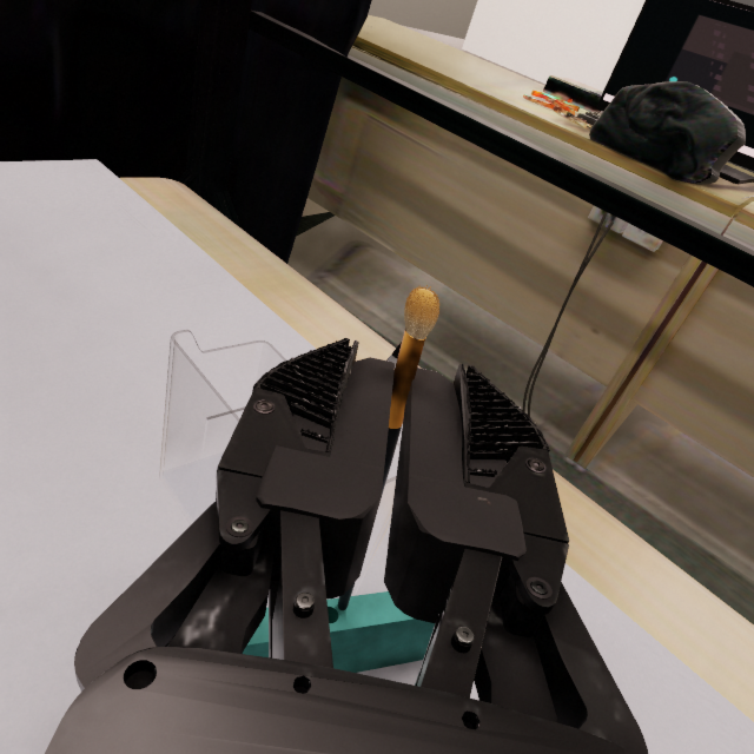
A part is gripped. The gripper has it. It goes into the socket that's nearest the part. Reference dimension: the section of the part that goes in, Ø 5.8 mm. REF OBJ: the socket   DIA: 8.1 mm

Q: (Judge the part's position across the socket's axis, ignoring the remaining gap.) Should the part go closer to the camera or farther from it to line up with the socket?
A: Closer
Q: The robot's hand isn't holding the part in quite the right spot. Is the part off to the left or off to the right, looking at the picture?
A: It's off to the right.
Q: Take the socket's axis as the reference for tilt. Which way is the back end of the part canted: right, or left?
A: It's canted left.
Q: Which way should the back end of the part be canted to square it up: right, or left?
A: It should be canted right.
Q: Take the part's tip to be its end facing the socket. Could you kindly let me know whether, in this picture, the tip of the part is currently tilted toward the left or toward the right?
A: The tip is tilted toward the right.
